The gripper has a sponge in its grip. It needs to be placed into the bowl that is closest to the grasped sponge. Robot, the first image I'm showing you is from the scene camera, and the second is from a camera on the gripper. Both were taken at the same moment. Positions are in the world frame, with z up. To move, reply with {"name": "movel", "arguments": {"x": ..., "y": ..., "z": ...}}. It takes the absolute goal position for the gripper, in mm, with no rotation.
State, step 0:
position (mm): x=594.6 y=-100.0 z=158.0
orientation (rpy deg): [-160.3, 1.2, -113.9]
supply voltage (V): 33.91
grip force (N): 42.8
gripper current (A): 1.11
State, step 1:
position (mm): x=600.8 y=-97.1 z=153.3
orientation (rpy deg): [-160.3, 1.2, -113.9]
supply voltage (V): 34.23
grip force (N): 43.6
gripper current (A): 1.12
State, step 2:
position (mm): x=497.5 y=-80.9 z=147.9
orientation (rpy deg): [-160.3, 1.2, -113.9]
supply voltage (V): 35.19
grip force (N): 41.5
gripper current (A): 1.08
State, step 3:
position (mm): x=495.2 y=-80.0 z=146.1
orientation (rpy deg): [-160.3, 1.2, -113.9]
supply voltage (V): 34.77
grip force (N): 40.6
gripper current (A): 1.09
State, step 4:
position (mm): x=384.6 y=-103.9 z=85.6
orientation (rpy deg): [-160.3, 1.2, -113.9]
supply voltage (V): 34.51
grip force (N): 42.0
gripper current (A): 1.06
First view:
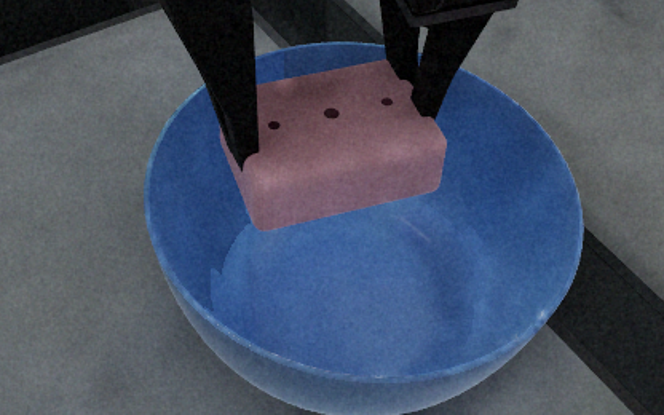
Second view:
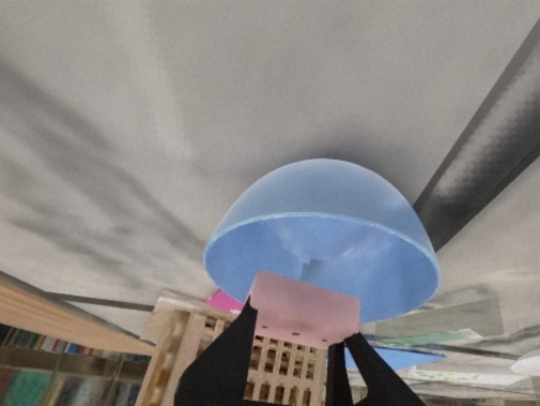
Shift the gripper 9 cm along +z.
{"name": "movel", "arguments": {"x": 384.6, "y": -103.9, "z": 175.6}}
